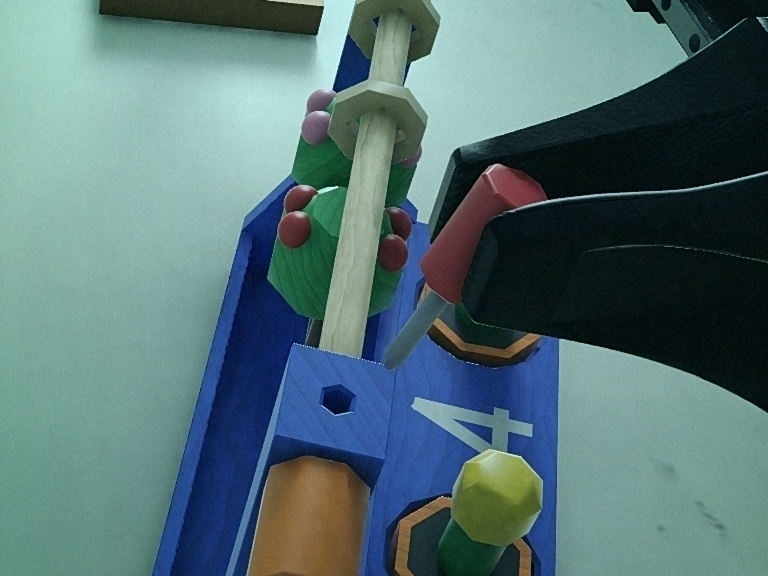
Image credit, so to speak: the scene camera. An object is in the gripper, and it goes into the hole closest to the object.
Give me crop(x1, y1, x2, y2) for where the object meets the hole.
crop(320, 260, 540, 480)
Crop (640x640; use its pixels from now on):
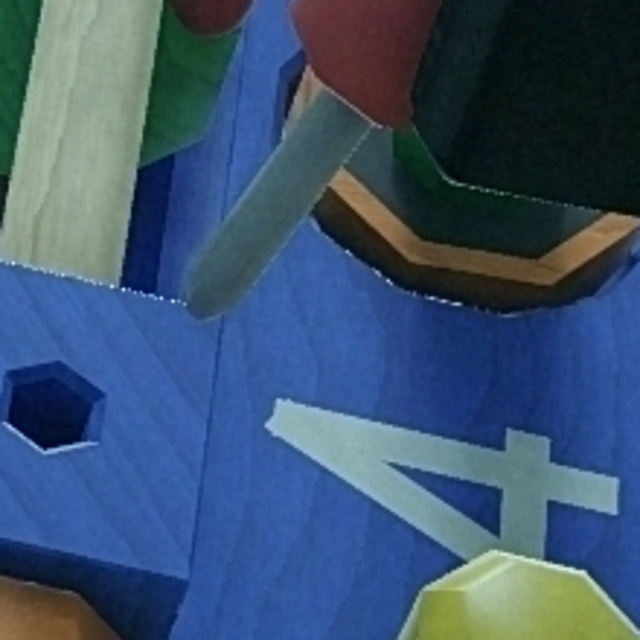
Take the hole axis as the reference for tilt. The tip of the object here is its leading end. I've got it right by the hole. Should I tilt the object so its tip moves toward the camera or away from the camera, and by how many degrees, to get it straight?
Tip away from the camera, 9°
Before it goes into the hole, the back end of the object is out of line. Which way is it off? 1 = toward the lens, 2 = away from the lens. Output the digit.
2
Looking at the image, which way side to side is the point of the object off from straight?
Left
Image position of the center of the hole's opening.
[51, 406]
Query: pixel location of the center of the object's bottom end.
[196, 310]
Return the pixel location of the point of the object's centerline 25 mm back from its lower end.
[385, 54]
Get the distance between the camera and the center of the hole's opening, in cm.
26.6 cm
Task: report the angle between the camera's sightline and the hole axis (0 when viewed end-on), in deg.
39 deg
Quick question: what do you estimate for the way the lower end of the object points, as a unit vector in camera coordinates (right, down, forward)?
[-0.47, 0.67, 0.58]
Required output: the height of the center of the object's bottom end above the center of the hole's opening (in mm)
13 mm
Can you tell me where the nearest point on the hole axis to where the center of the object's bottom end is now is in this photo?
[92, 287]
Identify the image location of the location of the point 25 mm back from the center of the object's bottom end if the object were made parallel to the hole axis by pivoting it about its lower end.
[291, 56]
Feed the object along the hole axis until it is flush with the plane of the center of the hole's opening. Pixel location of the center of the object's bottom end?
[152, 428]
